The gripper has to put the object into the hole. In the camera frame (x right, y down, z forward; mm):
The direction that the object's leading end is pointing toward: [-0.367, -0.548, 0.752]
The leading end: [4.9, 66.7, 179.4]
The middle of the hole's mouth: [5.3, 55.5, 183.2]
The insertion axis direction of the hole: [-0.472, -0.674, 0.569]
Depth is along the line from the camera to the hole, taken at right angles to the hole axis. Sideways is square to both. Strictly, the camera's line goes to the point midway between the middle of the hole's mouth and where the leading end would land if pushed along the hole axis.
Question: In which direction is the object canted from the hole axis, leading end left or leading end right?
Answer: right
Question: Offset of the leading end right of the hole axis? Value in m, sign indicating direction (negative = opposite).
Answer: -0.0063
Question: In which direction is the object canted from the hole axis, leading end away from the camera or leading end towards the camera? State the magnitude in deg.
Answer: 14 degrees away
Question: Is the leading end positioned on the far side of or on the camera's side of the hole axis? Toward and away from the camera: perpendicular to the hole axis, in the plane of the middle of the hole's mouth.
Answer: far side
